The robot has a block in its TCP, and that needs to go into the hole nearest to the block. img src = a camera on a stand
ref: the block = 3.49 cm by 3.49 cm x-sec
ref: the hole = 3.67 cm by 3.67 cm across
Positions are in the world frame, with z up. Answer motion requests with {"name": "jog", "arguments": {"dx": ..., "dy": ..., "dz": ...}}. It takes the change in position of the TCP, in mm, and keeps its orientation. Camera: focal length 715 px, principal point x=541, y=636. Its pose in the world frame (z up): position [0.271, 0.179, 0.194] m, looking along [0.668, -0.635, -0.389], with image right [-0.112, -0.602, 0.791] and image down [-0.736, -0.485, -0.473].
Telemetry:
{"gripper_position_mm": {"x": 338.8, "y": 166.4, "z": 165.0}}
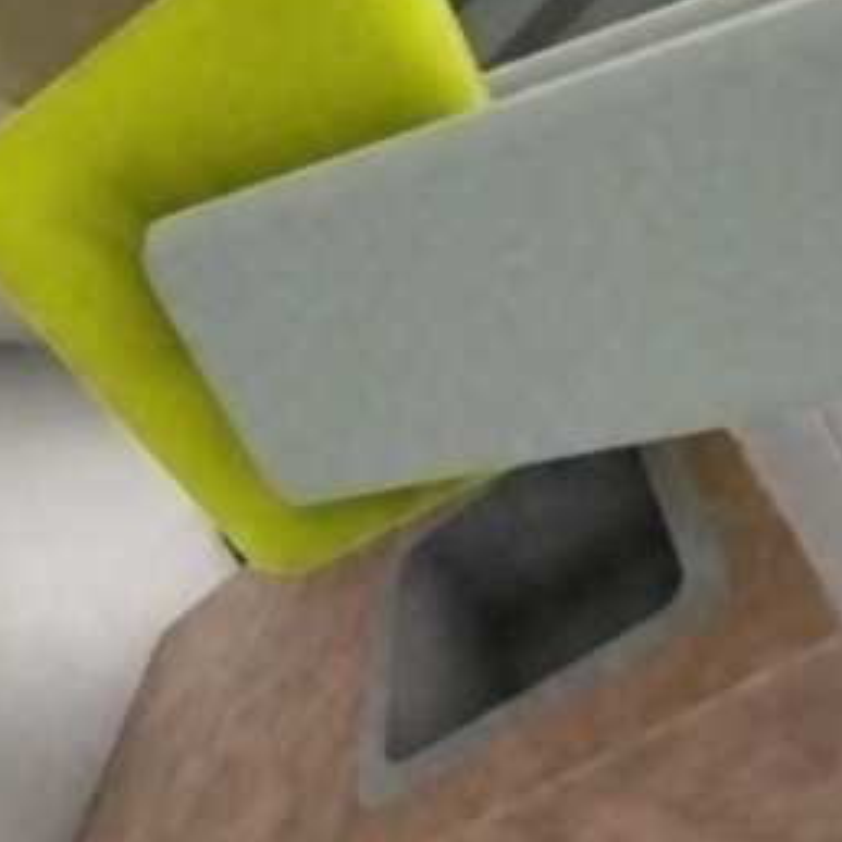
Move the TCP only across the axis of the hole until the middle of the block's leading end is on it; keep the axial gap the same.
{"name": "jog", "arguments": {"dx": -4.6, "dy": 0.3, "dz": -3.9}}
